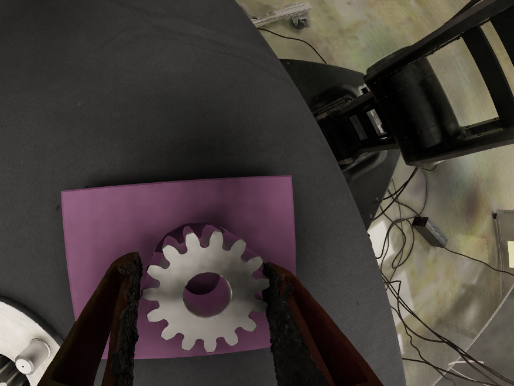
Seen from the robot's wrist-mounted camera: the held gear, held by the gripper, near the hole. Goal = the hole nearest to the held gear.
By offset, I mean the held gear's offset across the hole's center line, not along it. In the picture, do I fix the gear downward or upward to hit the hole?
Fix it downward in the picture.
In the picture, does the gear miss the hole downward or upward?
It misses upward in the picture.
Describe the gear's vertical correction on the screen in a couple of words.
Move it down
